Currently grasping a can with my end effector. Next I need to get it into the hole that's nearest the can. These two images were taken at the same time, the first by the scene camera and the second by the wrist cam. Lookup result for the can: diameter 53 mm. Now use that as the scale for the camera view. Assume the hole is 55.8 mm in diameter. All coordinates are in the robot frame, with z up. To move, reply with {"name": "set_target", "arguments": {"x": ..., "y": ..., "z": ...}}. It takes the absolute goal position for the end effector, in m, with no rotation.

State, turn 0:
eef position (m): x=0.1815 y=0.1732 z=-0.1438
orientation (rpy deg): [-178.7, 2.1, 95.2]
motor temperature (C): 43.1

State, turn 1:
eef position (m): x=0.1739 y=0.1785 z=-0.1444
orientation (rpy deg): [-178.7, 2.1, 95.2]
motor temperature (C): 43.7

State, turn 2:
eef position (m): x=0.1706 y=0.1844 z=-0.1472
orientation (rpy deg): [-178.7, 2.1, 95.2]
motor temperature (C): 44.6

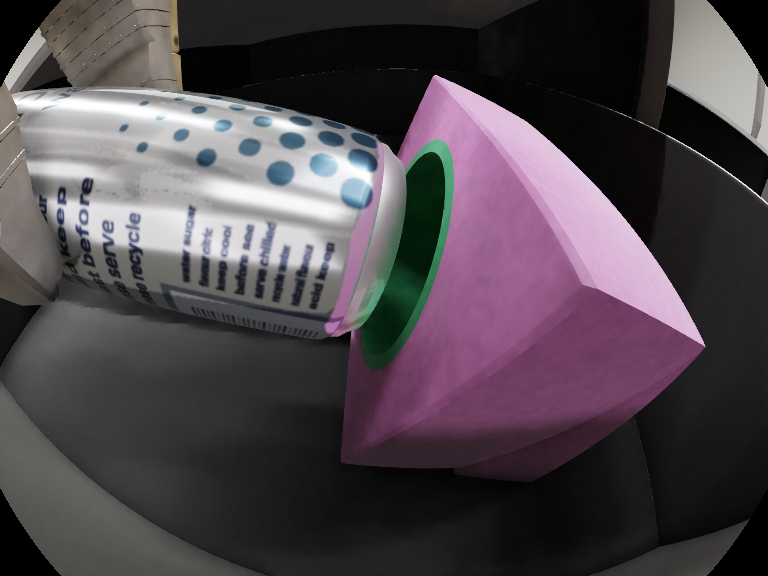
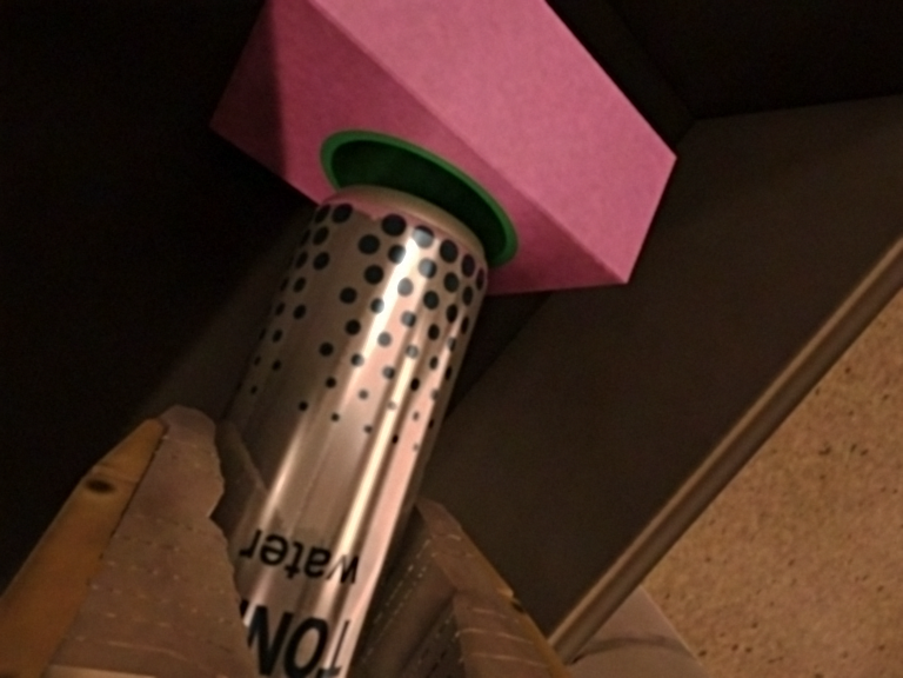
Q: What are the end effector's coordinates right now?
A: x=0.1706 y=0.1844 z=-0.1472

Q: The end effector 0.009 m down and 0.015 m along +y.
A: {"name": "set_target", "arguments": {"x": 0.1706, "y": 0.1994, "z": -0.1562}}

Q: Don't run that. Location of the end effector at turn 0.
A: x=0.1815 y=0.1732 z=-0.1438
